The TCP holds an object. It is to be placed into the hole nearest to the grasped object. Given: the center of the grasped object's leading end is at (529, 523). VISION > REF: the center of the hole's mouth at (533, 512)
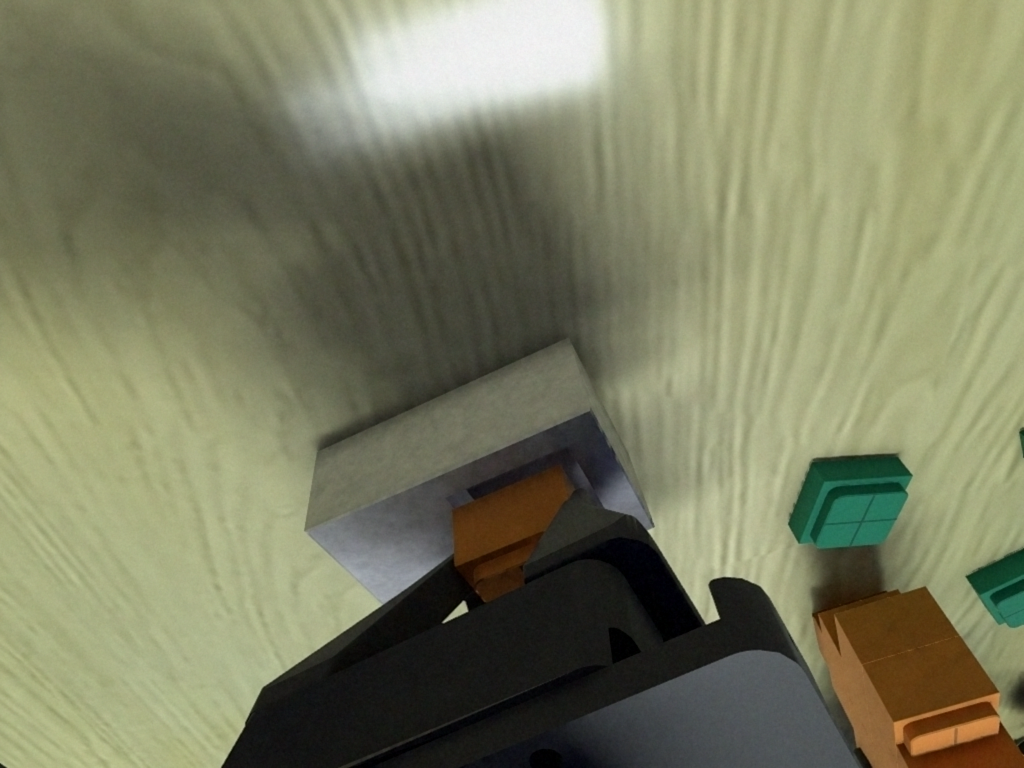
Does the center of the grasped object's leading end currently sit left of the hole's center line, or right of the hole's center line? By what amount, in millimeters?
1.5 mm left

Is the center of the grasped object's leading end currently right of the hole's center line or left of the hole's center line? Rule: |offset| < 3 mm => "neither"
neither

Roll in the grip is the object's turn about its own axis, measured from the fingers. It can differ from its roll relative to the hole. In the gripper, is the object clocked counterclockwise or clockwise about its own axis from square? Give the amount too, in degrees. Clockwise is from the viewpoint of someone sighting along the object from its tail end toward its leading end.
5° clockwise

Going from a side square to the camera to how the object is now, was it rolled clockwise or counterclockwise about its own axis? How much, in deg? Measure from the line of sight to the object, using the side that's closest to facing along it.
18° counterclockwise

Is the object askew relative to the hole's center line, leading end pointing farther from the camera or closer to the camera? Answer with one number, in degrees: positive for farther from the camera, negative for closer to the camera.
2

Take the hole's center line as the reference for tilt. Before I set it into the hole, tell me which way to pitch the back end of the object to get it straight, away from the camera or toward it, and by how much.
Away from the camera by 2°

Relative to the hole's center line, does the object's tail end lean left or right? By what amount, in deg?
0°

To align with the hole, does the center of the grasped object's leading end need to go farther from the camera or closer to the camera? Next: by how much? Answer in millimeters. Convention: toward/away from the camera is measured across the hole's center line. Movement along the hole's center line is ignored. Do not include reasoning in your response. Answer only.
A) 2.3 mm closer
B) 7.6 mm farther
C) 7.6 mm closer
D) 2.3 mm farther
A

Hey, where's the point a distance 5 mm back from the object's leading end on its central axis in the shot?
(532, 537)

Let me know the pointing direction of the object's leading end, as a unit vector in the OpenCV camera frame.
[-0.11, -0.58, 0.81]

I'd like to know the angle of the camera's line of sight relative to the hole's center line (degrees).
48

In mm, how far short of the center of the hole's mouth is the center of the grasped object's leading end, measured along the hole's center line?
1.7 mm

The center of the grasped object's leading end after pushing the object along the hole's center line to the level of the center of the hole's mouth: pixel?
(529, 518)
